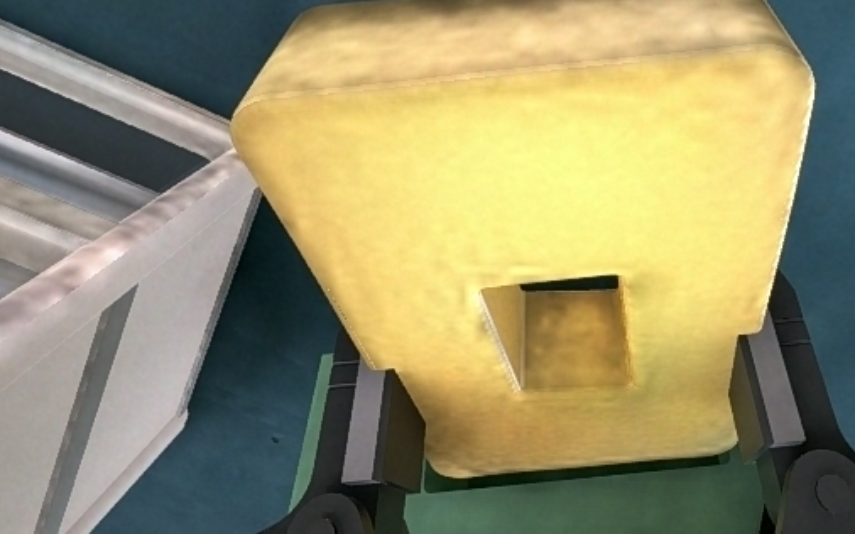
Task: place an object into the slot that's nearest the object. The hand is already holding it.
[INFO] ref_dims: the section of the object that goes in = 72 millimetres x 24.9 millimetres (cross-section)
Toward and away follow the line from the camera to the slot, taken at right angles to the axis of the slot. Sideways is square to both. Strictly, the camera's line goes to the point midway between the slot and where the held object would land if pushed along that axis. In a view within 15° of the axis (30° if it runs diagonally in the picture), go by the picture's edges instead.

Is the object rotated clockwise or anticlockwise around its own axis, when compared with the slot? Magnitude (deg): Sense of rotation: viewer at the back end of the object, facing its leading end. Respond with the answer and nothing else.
anticlockwise, 1 deg
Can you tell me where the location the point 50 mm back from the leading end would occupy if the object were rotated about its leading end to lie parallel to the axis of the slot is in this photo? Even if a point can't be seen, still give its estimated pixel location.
(548, 350)
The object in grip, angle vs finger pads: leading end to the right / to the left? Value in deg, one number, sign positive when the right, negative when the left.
0
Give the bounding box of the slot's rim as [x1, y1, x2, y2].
[422, 338, 732, 494]
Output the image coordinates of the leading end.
(584, 416)
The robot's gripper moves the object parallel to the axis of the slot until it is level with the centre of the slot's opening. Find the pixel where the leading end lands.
(586, 420)
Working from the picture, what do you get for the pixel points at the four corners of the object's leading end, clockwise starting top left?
(463, 381), (700, 358), (723, 457), (453, 481)
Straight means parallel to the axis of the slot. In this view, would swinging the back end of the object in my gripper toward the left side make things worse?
No
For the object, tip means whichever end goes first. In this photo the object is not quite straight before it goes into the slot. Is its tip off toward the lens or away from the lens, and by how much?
Toward the lens, 7°
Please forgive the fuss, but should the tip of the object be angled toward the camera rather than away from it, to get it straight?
No
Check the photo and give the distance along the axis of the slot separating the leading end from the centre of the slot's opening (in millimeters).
4.4 mm
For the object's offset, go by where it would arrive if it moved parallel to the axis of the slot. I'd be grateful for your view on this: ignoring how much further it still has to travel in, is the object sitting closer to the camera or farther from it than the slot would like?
closer
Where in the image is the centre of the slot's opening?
(570, 412)
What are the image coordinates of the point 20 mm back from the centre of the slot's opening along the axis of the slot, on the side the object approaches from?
(557, 391)
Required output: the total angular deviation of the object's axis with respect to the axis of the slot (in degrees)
11 deg
